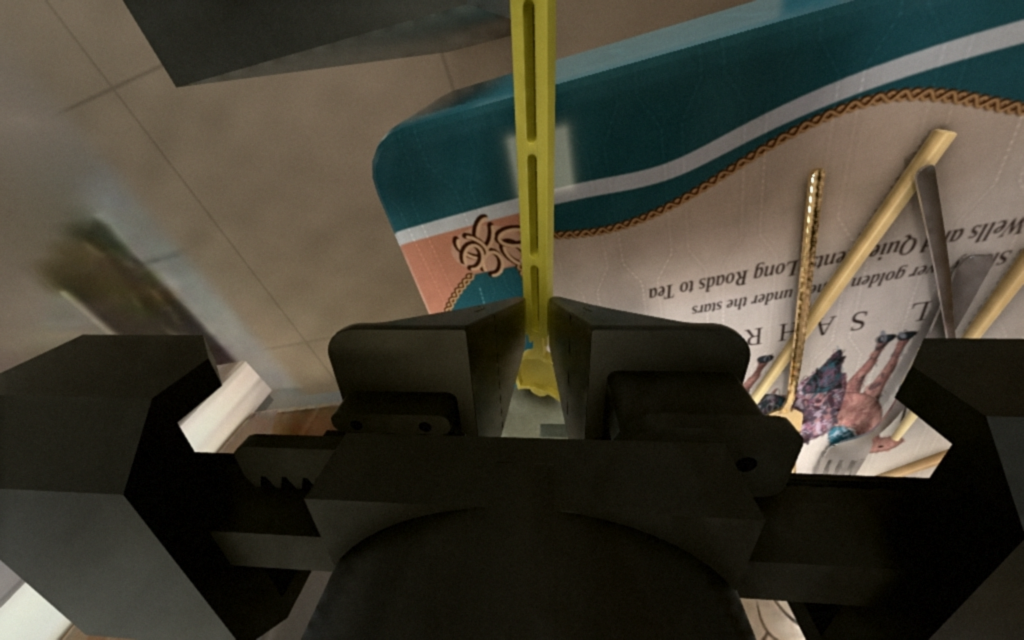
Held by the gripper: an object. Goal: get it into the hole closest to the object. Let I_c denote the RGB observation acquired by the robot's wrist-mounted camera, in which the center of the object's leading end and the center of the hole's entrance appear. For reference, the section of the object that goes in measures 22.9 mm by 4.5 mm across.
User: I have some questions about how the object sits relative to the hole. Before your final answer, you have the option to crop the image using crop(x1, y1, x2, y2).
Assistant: crop(390, 240, 690, 540)
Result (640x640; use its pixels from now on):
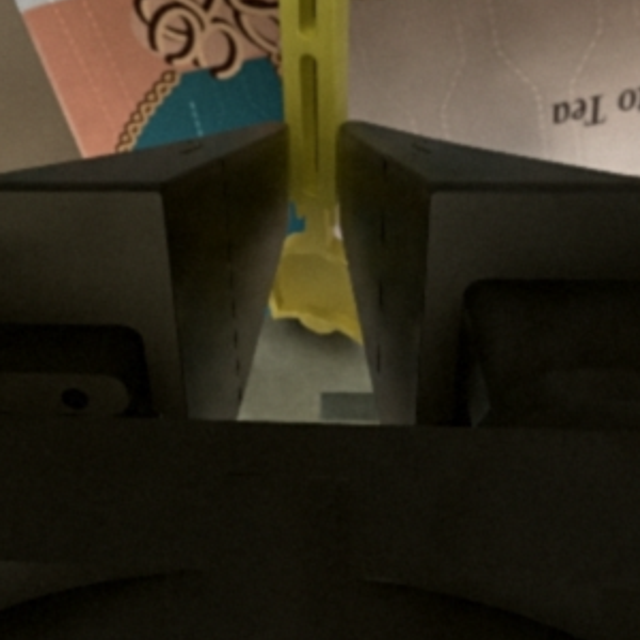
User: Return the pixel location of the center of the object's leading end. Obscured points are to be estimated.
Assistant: (320, 325)
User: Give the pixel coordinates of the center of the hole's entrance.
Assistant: (383, 406)
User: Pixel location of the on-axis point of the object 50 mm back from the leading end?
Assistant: (318, 126)
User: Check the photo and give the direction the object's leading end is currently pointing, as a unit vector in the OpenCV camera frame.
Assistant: [0.06, 0.80, 0.60]
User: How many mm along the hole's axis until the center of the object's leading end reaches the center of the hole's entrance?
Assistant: 8.3 mm
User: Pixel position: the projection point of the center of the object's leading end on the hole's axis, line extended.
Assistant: (381, 379)
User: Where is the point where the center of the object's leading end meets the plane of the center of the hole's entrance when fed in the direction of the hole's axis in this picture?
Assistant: (324, 351)
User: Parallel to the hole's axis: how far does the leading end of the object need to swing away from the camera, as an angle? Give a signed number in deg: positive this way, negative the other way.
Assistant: -1
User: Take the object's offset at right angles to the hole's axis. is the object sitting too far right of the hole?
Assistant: no
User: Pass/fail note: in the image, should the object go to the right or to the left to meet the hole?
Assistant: To the right
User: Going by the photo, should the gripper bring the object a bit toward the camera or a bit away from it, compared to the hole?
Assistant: A bit toward the camera, 15.2 mm.
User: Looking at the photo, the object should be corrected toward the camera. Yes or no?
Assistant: Yes
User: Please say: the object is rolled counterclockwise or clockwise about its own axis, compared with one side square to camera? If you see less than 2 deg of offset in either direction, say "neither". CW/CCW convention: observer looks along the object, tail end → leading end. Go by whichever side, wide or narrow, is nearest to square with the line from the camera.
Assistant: clockwise
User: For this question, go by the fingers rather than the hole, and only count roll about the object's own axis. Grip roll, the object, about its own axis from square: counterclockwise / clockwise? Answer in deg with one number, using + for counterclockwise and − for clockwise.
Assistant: -20
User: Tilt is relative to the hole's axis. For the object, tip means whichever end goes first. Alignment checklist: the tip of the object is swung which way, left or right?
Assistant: left
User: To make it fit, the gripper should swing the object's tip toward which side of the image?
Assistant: Right
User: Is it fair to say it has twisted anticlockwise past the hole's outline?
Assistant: No
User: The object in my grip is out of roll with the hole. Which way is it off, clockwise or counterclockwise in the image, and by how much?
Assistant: Clockwise, by 18°.
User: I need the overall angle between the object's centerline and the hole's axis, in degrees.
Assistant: 4 deg
